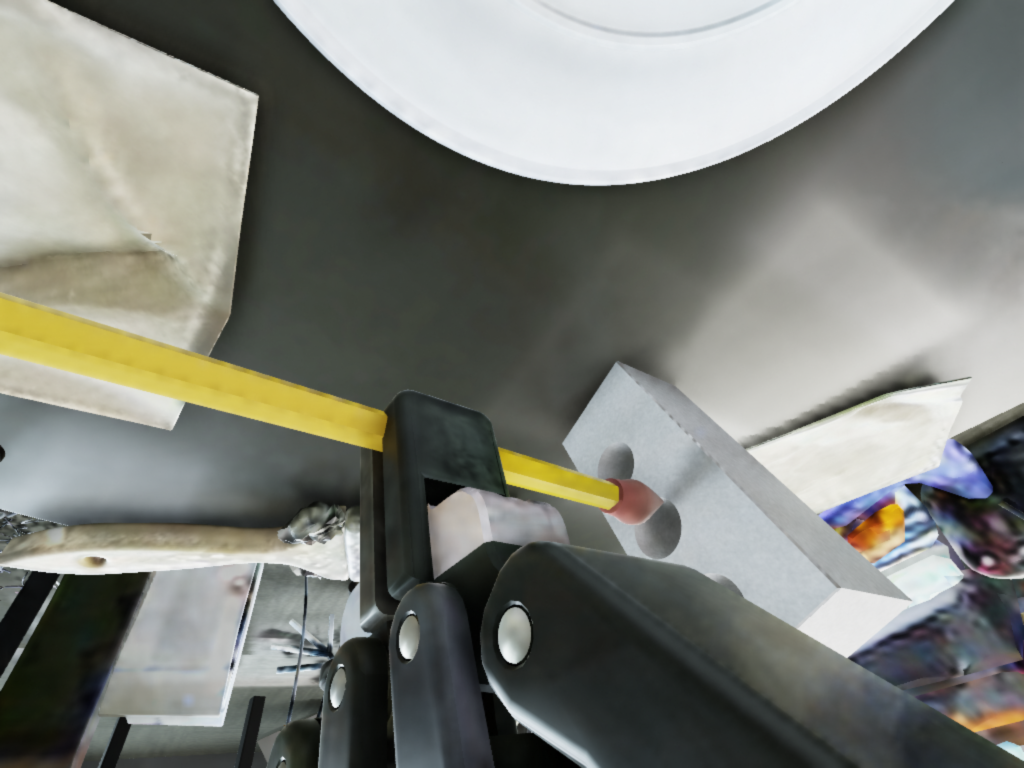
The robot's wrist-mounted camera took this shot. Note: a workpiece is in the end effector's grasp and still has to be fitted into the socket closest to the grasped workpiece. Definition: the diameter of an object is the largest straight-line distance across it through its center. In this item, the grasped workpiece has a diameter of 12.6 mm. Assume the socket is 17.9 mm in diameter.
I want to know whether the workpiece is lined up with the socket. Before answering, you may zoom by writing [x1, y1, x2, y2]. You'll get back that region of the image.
[510, 440, 710, 640]
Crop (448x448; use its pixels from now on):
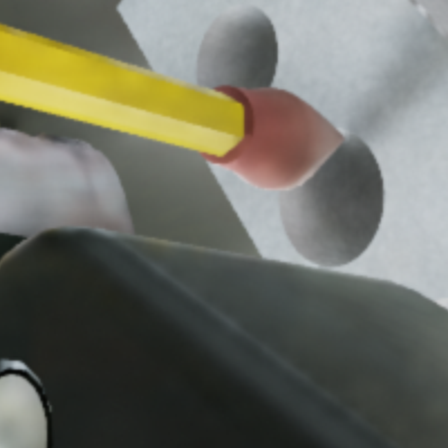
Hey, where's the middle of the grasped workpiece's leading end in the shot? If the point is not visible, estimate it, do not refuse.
(324, 153)
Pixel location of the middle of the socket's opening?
(328, 195)
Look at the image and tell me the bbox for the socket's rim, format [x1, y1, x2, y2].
[279, 127, 384, 267]
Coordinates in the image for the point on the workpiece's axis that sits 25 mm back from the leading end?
(202, 119)
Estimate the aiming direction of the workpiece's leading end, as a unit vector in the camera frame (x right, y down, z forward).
[0.76, 0.32, 0.57]
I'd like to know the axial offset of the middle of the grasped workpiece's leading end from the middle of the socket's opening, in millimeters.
2
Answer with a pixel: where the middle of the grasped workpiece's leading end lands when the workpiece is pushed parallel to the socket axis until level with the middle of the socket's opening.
(336, 156)
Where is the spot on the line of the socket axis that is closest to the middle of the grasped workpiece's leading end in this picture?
(316, 193)
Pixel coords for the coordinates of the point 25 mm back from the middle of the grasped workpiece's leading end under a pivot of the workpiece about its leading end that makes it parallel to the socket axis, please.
(179, 116)
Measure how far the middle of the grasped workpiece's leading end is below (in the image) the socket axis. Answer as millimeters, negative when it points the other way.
-5
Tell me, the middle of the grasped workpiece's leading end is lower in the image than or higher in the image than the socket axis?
Higher
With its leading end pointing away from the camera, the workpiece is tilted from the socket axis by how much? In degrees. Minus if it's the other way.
9
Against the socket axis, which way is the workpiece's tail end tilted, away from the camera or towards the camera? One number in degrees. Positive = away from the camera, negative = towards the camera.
-9
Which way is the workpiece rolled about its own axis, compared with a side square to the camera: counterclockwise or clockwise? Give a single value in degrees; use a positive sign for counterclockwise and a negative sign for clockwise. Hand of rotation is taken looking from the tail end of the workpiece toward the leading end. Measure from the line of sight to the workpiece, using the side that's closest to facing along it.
-33
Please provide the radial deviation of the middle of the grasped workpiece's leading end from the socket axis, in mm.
5
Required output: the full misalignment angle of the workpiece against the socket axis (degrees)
9
